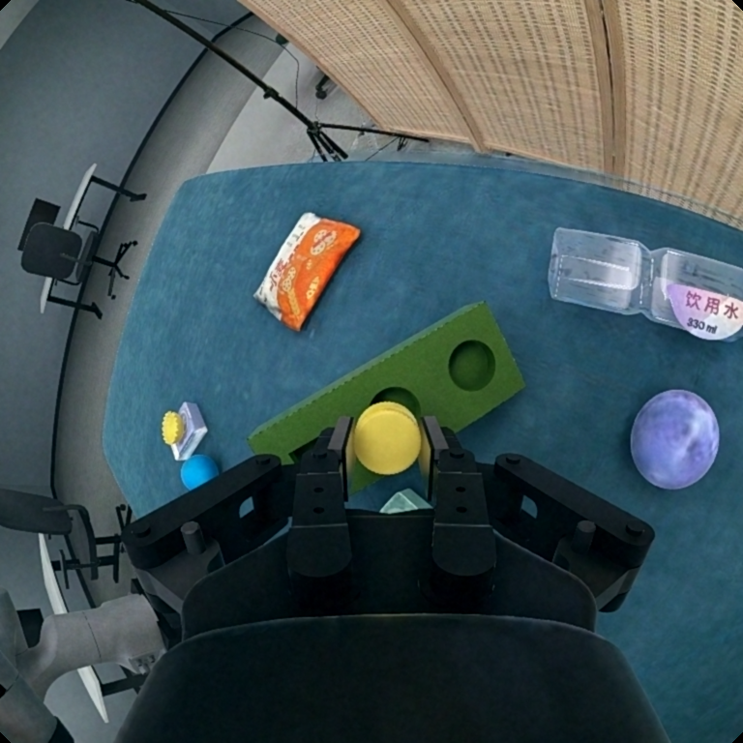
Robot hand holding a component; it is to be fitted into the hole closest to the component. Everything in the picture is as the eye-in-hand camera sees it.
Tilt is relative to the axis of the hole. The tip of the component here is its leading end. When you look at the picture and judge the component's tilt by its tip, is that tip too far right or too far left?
The tip is too far right.
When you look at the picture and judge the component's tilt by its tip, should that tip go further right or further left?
The tip should go further left.
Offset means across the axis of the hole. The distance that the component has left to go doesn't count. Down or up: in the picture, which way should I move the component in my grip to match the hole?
up
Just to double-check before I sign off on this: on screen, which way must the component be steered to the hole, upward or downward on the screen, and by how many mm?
Upward, 2 mm
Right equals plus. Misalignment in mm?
-10 mm
